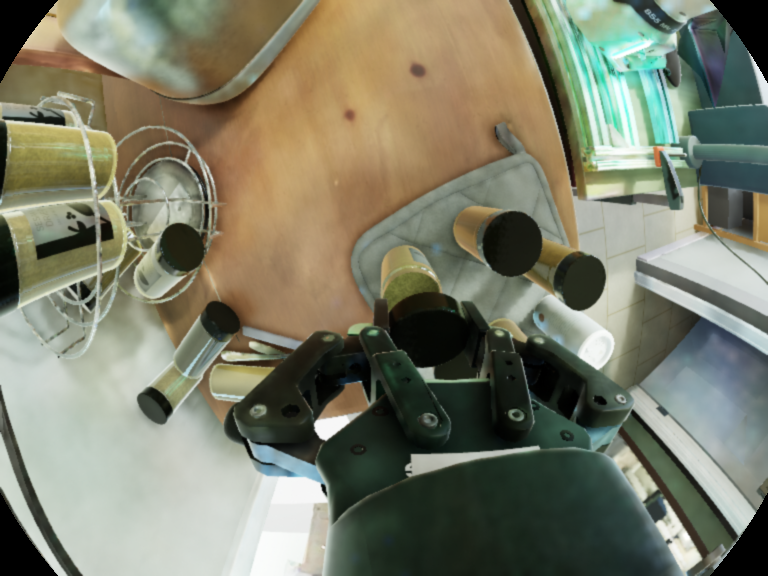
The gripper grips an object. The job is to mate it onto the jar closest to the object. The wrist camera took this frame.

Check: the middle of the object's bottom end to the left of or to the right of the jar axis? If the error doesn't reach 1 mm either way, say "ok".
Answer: right
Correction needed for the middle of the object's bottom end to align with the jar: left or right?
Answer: left
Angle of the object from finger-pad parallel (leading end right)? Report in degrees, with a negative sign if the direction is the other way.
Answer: -3
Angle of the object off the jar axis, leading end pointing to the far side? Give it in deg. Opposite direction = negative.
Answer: -18
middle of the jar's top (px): (412, 297)
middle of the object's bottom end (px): (425, 323)
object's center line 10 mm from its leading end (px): (428, 336)
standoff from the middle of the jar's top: 42.9 mm
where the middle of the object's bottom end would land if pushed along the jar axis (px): (417, 296)
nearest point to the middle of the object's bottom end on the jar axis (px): (418, 324)
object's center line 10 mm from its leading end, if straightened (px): (427, 332)
